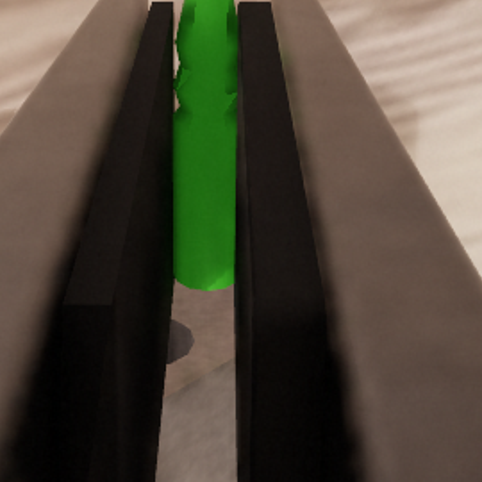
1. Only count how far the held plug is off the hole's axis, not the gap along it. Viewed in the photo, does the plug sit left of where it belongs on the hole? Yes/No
No

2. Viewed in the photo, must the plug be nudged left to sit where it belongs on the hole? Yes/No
Yes

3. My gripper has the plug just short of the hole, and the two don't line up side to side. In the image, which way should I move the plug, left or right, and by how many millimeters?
Left, 6 mm

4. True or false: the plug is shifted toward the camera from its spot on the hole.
True

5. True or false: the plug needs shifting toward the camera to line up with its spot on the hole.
False

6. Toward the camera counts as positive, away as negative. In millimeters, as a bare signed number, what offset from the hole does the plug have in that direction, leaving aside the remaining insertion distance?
6
